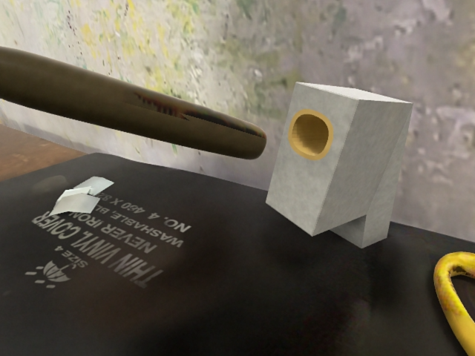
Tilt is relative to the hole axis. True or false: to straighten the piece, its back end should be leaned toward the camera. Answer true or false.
false
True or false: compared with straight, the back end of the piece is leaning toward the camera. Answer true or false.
true
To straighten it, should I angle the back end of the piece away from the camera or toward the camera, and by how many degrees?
Away from the camera, 3.9 degrees
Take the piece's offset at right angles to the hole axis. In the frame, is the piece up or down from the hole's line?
It's down from the line in the frame.
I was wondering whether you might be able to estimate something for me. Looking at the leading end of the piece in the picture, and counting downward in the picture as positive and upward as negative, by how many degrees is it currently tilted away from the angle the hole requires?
+14.0°
